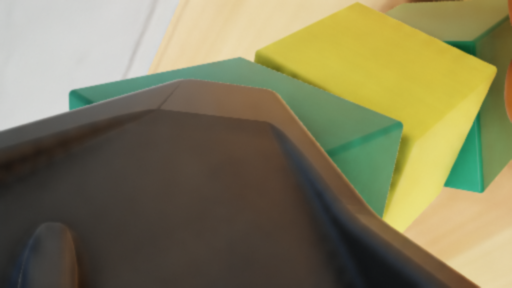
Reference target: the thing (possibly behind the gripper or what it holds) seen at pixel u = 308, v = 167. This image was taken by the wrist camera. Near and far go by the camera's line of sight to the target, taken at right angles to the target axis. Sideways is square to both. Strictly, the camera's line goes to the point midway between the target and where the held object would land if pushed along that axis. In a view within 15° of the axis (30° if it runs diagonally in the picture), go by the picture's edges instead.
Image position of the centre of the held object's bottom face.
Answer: (300, 176)
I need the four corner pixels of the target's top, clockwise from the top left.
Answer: (253, 48), (415, 140), (360, 279), (232, 186)
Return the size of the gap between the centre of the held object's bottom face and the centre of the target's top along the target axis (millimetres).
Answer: 5.3 mm
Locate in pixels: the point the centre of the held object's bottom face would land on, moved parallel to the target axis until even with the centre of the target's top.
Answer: (321, 160)
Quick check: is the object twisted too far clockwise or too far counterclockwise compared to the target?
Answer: counterclockwise
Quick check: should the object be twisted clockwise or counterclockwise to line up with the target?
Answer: clockwise
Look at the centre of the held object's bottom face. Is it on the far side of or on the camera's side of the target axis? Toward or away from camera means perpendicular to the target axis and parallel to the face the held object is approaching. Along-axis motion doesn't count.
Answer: camera's side
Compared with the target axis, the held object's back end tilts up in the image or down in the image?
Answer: up
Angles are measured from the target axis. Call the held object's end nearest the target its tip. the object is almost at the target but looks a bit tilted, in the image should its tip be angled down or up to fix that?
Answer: its tip should be angled up.
